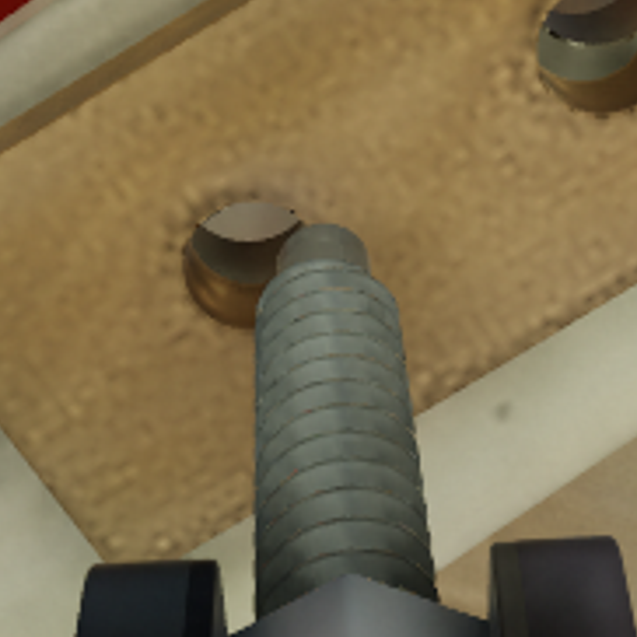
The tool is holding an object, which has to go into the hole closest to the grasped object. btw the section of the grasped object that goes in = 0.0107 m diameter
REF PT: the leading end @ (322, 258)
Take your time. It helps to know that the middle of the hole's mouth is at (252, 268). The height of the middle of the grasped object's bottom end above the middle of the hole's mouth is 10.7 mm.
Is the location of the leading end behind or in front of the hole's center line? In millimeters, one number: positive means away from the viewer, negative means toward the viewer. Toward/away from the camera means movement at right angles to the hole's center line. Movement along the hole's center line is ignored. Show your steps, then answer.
Leading end at (322, 258), hole at (252, 268)
Gap along the axis ≈ 10.7 mm
Pushed straight in, it lands at (318, 203)
Its miss has a component of 61.8 px toward the viewer
Scale that way ≈ 10.6 px/mm
Offset = 61.8 / 10.6 = 5.8 mm
So: -5.8
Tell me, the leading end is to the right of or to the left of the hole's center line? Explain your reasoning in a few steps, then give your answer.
Leading end at (322, 258), hole at (252, 268)
Gap along the axis ≈ 10.7 mm
Pushed straight in, it lands at (318, 203)
Its miss has a component of 67.7 px to the right
Scale that way ≈ 11.44 px/mm
Offset = 67.7 / 11.44 = 5.9 mm
So: right
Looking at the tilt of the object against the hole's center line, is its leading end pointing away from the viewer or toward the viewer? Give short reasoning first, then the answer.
If it were straight, the object would be seen about 26° from end-on
It's seen about 36° from end-on
Its back end leans 36 - 26 = 10° away from the viewer, so its leading end points toward the viewer
So: toward
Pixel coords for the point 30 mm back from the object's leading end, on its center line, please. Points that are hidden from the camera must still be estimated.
(342, 548)
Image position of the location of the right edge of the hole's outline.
(322, 264)
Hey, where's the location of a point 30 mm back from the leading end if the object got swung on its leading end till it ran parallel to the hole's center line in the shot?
(340, 480)
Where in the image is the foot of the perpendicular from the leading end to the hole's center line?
(251, 328)
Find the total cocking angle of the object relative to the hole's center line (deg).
10°
